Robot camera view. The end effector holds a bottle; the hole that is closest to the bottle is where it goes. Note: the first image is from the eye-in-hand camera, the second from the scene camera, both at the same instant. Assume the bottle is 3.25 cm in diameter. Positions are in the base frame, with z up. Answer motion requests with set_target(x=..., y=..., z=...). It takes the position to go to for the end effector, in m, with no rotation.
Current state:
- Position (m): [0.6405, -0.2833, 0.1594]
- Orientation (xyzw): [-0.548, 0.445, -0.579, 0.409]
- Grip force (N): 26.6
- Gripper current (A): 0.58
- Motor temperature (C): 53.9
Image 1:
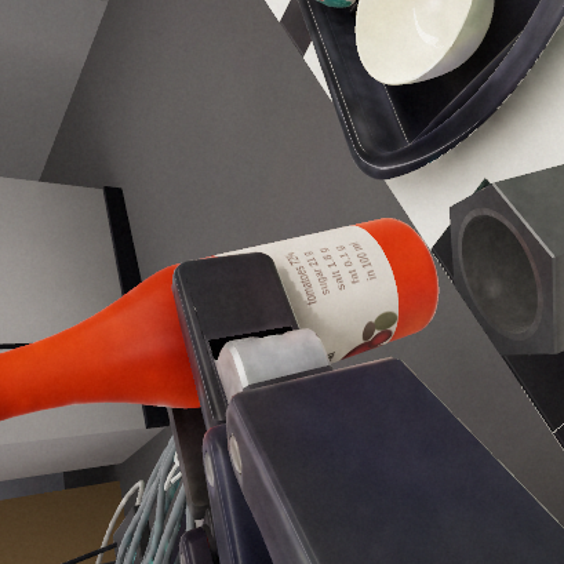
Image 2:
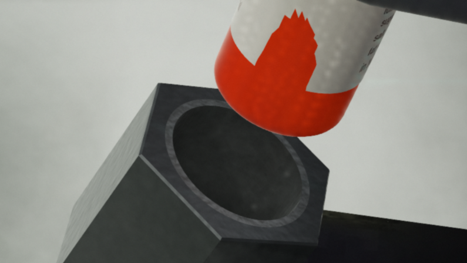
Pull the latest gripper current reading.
0.58 A

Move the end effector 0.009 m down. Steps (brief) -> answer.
Now at [0.6405, -0.2833, 0.1594]
Move by [0.0000, 0.0000, -0.0090]
x: 0.6405 + 0.0000 = 0.6405
y: -0.2833 + 0.0000 = -0.2833
z: 0.1594 - 0.0090 = 0.1504
Answer: set_target(x=0.6405, y=-0.2833, z=0.1504)
